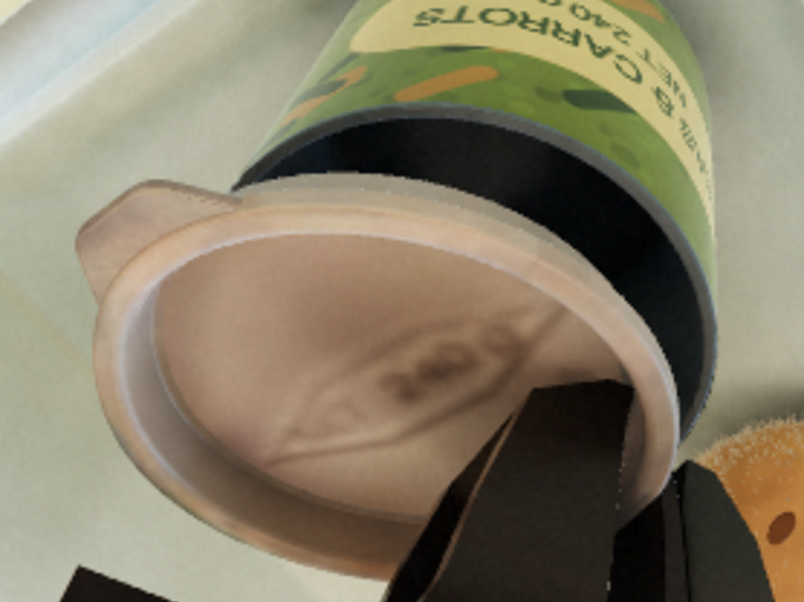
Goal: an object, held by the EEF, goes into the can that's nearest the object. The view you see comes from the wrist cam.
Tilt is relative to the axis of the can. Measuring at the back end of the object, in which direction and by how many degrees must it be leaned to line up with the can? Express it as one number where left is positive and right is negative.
+6°

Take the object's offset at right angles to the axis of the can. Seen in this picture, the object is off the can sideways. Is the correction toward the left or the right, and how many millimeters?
Toward the right, 5 mm

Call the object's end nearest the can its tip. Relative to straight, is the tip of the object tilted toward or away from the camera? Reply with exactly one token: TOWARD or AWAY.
TOWARD

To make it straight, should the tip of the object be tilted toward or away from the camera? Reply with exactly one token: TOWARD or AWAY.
AWAY
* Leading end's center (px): [393, 372]
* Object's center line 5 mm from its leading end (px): [387, 405]
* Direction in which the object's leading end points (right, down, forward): [0.10, -0.75, 0.66]
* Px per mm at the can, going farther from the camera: 6.4
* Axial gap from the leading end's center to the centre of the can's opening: 7 mm
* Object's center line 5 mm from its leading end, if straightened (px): [384, 400]
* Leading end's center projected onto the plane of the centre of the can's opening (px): [405, 337]
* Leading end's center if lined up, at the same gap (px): [439, 383]
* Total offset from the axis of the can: 5 mm
